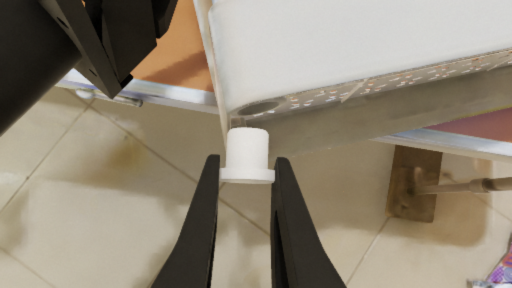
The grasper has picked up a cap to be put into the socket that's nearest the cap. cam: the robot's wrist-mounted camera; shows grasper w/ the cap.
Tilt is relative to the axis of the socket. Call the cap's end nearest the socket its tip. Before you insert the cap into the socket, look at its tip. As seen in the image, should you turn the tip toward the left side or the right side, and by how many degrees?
The left side, 15 degrees
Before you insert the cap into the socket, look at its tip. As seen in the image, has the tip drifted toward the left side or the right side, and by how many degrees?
The right side, 15 degrees
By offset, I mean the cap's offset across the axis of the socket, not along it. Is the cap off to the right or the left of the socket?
It's off to the left.
